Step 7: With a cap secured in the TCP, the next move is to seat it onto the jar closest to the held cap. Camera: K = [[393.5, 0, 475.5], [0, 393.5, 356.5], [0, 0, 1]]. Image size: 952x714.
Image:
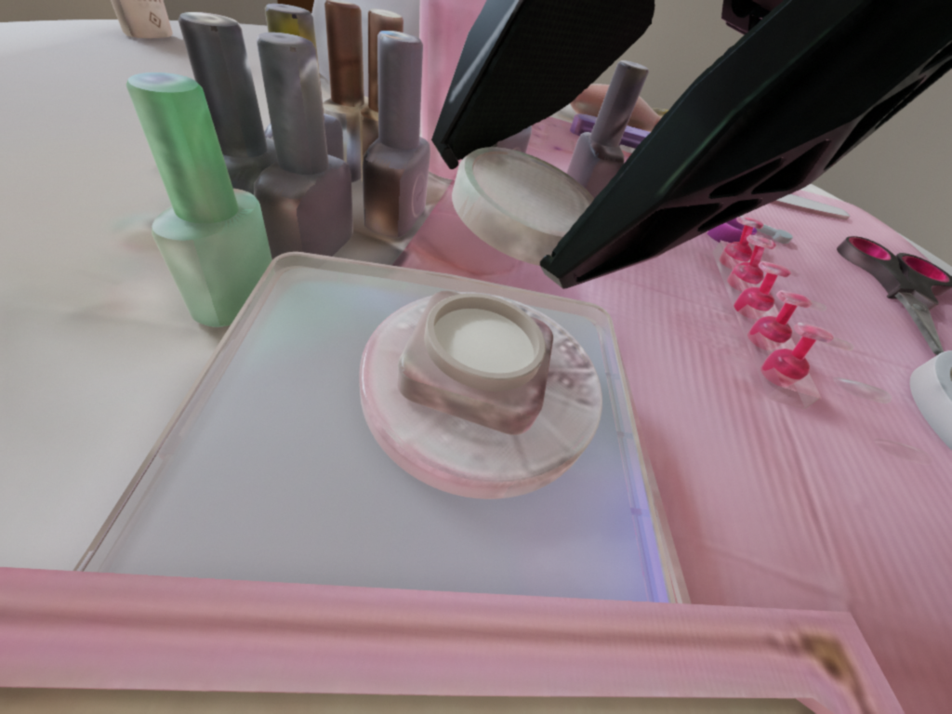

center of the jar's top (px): (486, 331)
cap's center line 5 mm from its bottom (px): (532, 195)
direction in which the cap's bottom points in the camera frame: [-0.30, 0.59, 0.75]
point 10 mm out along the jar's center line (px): (496, 295)
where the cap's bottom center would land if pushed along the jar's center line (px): (502, 284)

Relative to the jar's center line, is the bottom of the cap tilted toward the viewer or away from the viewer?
away

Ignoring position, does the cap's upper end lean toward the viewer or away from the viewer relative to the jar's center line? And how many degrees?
toward, 2 degrees

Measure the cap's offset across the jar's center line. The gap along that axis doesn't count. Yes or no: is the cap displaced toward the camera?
No

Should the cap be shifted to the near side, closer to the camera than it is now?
Yes

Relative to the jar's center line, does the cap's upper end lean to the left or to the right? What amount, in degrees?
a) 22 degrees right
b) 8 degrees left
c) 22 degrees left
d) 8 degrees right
d
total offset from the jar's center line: 17.9 mm
